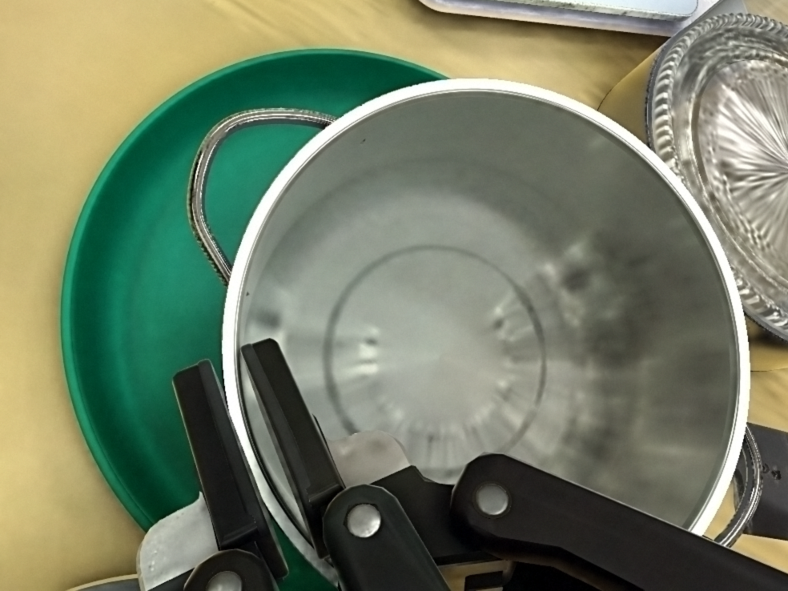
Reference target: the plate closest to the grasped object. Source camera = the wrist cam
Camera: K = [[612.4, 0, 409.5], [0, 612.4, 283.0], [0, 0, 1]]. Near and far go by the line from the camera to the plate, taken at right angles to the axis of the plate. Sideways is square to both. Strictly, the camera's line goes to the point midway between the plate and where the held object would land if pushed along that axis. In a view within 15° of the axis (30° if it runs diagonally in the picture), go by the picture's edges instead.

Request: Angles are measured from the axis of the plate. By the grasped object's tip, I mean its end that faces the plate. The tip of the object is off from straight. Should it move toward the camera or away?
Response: toward
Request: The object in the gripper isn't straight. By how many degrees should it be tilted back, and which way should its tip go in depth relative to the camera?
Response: 9.2°, tip toward the camera
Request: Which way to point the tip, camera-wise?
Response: Toward the camera.
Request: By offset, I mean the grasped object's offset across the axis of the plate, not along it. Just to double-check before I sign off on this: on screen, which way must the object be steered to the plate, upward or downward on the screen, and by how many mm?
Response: Upward, 21.5 mm
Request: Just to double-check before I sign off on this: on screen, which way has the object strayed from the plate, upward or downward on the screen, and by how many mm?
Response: Downward, 21.5 mm
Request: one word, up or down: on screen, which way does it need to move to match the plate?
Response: up
